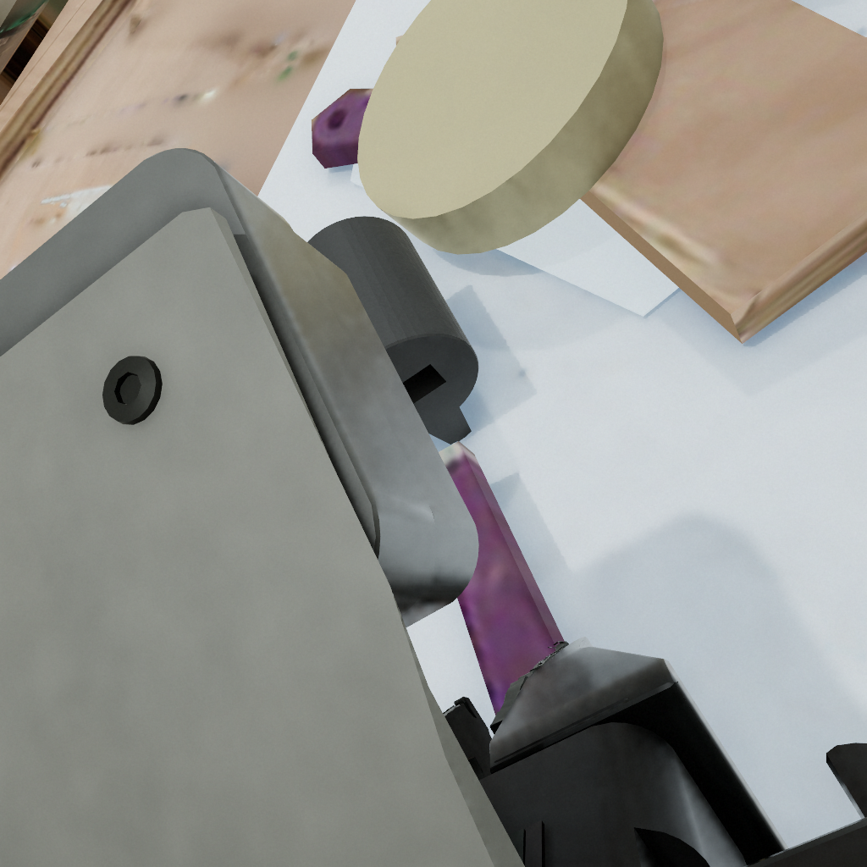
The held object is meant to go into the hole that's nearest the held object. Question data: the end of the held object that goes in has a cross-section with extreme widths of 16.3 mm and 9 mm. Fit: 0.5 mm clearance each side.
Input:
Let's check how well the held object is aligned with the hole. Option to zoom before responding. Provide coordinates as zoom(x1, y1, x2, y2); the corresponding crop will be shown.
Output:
zoom(220, 280, 570, 630)
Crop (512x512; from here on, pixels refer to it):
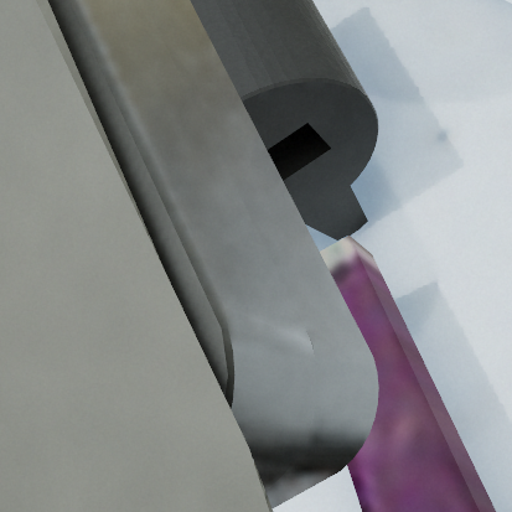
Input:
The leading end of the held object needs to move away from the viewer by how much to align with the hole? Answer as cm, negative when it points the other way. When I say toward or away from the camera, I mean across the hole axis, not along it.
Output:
-0.93
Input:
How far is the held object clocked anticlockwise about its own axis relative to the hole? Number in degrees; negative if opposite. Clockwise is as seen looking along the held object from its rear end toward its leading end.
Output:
3
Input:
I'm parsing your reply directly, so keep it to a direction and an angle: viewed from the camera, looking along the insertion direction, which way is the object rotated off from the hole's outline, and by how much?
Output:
counterclockwise 3°
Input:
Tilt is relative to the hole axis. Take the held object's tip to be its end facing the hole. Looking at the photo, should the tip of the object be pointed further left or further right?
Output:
It should be pointed further left.
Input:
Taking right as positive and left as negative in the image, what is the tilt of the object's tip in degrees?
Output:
3°
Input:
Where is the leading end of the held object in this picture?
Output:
x=327, y=260
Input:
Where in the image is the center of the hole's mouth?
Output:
x=280, y=162
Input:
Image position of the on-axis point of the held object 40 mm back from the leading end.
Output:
x=407, y=461
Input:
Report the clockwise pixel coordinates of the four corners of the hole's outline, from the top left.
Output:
x=228, y=175, x=307, y=122, x=331, y=148, x=255, y=199
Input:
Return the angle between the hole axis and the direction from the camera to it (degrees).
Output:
52°
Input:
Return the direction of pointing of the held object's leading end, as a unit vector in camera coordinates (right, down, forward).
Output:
[-0.30, -0.76, 0.57]
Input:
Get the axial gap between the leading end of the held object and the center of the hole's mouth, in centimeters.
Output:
1.76 cm
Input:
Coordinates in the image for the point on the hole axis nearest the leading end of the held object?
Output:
x=315, y=234
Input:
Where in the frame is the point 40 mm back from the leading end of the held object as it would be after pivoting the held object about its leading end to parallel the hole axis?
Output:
x=421, y=456
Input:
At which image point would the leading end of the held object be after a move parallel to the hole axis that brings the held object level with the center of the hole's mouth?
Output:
x=293, y=189
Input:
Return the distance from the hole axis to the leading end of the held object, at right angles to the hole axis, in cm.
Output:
0.93 cm
